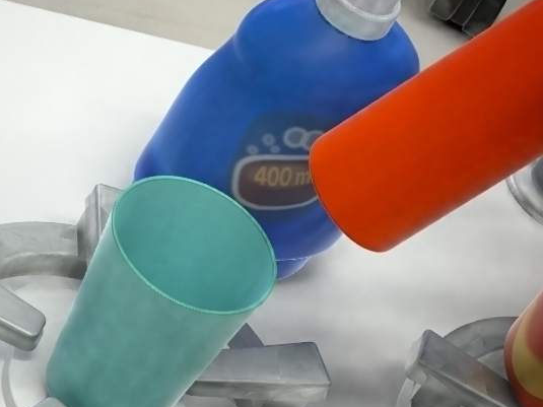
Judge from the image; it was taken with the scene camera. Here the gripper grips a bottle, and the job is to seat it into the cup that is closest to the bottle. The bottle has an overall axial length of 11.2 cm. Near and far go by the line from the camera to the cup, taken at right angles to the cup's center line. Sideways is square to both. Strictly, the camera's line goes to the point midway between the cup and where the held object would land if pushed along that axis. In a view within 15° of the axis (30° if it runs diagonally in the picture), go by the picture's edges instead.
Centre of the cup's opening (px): [195, 243]
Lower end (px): [351, 195]
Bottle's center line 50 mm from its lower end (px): [500, 101]
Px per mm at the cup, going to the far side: 2.4
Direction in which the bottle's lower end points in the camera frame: [-0.72, 0.47, 0.52]
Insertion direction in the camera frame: [-0.40, 0.65, 0.65]
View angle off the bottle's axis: 62.0 degrees
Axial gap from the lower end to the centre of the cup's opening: 35.0 mm
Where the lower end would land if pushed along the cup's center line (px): [295, 279]

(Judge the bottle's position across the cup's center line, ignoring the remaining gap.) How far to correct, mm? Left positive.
28.1 mm

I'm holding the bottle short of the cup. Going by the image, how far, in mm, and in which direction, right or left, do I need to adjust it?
28.1 mm, left

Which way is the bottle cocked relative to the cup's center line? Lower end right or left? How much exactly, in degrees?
Left, 21.2 degrees
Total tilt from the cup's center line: 22.3 degrees
